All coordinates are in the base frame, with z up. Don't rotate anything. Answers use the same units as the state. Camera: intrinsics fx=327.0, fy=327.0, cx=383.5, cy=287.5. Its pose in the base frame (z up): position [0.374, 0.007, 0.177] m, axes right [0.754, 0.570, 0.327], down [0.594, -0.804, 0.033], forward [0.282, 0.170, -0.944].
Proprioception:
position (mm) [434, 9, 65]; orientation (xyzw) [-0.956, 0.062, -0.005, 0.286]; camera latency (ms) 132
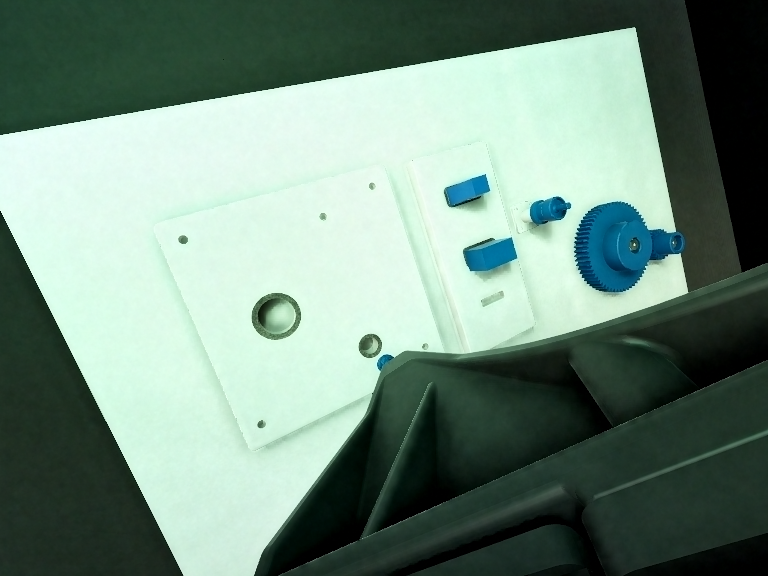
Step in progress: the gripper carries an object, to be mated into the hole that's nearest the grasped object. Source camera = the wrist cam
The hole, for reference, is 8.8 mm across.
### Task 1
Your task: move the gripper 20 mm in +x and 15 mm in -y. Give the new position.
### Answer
[454, -6, 65]
